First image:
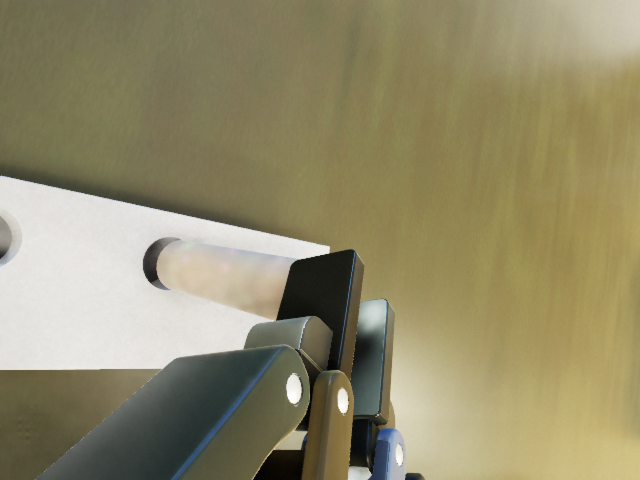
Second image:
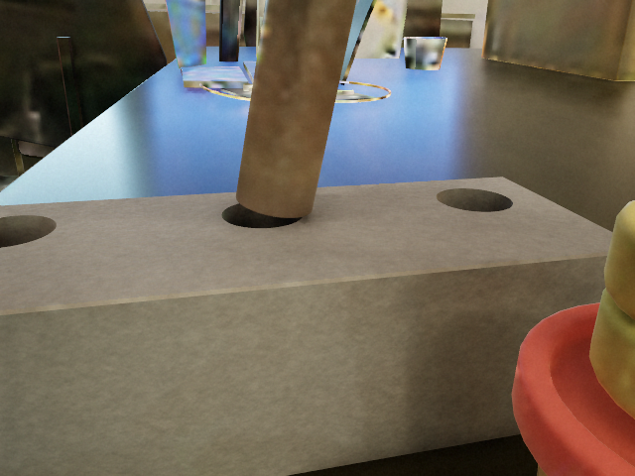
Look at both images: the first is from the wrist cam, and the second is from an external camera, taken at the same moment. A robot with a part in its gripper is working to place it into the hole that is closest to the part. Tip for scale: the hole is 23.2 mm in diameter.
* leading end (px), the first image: (179, 265)
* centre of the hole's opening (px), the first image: (169, 263)
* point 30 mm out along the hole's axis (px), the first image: (199, 266)
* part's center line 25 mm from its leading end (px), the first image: (214, 273)
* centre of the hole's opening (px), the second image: (262, 213)
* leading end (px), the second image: (274, 202)
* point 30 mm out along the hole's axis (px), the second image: (260, 106)
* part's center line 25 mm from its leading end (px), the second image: (290, 116)
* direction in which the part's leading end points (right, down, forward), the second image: [-0.20, 0.90, 0.39]
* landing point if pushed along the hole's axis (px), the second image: (274, 213)
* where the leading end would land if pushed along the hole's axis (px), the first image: (177, 264)
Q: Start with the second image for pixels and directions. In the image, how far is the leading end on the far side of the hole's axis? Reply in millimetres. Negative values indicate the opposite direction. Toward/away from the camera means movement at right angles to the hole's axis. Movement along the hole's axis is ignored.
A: 0.3
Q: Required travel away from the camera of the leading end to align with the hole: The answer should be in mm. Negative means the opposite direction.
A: -0.3
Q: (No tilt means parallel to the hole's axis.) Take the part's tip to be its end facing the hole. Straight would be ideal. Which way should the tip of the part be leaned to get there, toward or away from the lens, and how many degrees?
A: Toward the lens, 2°
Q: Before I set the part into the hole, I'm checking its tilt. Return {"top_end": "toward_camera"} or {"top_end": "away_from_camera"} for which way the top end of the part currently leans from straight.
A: {"top_end": "toward_camera"}
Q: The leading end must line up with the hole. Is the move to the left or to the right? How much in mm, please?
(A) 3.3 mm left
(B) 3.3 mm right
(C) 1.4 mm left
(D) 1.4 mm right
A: A
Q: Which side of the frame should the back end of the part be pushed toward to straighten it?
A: Left
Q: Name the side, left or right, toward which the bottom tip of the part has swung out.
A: left
